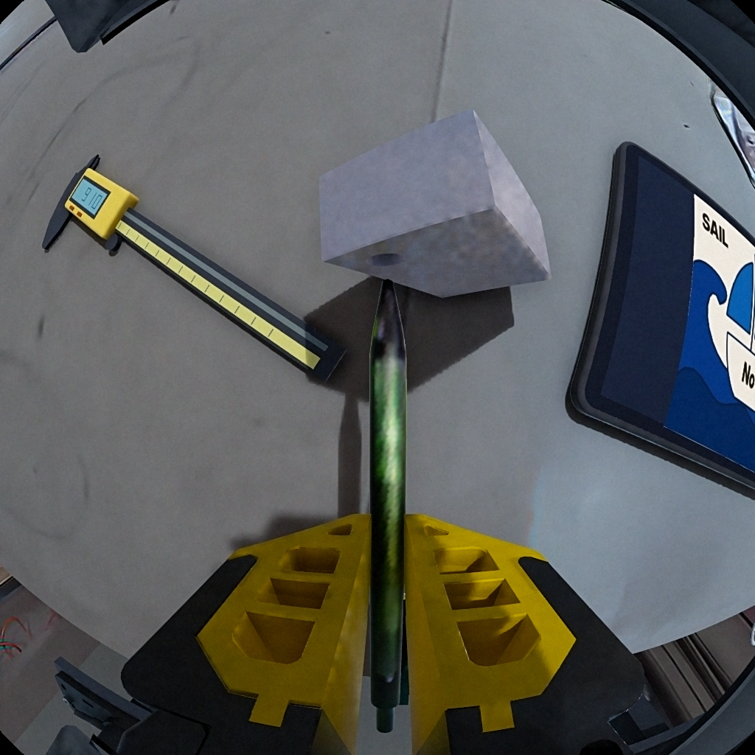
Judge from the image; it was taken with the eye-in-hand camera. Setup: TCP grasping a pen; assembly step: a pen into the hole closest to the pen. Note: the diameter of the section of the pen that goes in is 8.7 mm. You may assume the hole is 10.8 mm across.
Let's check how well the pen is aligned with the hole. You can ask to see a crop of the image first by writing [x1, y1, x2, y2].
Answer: [270, 200, 460, 390]
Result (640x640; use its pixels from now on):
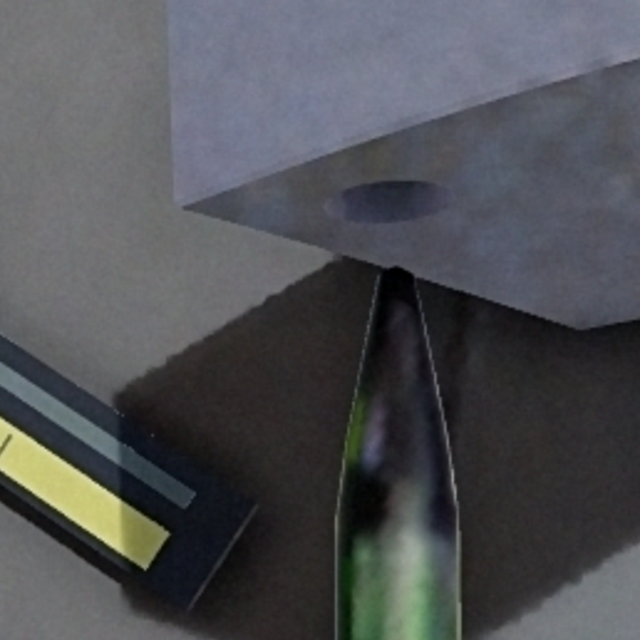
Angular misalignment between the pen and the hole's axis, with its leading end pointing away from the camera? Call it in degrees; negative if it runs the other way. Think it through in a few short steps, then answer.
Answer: If it were straight, the pen would be seen about 74° from end-on
It's seen about 68° from end-on
Its rear end leans 74 - 68 = 6° towards the camera, so its leading end points away from the camera
=> 6
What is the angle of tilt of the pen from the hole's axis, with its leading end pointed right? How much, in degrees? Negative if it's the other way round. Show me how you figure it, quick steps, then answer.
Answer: Leading end at (396, 264)
20 mm back along its center line: (397, 503)
If it were straight, that would be at (416, 506)
The difference has a component of 17.7 px left
At about 12.69 px/mm, that's 17.7 / 12.69 = 1.4 mm
Its rear end leans asin(1.4 / 20) = 4° that way, so its leading end points right
=> 4
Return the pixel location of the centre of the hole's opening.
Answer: (389, 202)
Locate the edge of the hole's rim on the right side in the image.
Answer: (455, 197)
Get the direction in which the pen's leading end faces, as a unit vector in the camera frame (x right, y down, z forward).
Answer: [0.00, -0.99, 0.10]
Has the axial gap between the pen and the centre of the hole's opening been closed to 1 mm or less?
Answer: no
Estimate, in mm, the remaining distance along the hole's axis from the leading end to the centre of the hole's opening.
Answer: 5.3 mm
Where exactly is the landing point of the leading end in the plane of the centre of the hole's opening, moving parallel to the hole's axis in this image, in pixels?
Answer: (390, 203)
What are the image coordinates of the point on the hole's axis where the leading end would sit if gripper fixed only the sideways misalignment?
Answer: (394, 263)
